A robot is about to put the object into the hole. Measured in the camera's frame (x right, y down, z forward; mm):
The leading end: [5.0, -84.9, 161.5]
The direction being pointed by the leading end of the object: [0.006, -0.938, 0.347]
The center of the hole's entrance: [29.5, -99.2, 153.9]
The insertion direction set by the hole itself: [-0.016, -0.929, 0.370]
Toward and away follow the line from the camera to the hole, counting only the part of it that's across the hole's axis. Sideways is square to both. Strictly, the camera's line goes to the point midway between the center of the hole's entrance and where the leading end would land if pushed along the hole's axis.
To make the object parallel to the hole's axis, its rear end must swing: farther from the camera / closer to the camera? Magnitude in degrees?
closer, 1°

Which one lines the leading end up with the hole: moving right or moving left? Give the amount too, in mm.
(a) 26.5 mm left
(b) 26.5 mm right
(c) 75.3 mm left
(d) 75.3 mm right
b

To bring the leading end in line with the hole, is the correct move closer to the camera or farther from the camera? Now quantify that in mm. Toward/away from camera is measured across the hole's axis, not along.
closer, 7.9 mm

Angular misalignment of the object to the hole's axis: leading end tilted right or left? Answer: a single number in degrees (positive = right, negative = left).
2
